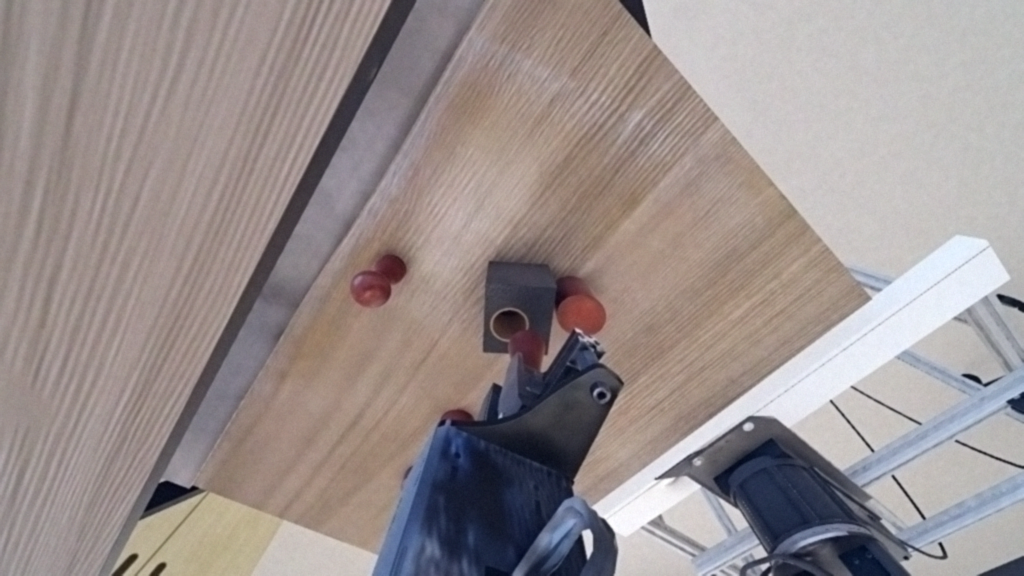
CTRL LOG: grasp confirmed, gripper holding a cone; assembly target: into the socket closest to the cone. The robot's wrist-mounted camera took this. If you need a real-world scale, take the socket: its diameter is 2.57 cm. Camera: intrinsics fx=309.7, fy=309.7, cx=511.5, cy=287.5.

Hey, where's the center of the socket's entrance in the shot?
[509, 325]
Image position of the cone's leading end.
[526, 347]
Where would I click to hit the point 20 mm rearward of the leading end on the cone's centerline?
[526, 361]
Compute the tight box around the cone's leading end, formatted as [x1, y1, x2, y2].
[508, 329, 545, 364]
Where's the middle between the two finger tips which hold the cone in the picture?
[519, 380]
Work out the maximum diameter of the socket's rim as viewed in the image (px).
34 px
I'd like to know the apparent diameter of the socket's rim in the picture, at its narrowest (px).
30 px
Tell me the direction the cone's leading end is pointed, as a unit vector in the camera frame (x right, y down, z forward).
[0.04, -0.23, 0.97]
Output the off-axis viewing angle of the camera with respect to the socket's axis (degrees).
30°
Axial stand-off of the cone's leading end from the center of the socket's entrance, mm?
28.6 mm
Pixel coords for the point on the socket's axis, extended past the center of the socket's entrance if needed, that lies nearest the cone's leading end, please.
[510, 346]
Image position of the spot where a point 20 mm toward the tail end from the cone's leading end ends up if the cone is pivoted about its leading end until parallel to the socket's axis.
[528, 365]
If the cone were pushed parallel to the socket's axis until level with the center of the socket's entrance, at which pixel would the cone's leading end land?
[524, 325]
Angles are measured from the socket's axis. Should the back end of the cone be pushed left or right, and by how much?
Right, 3°
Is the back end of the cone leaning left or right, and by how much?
Left, 3°
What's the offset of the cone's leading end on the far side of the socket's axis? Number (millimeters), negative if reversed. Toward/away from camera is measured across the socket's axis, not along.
1.3
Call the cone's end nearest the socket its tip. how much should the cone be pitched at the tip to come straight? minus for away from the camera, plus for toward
+10°
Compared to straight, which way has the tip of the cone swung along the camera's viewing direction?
Away from the camera
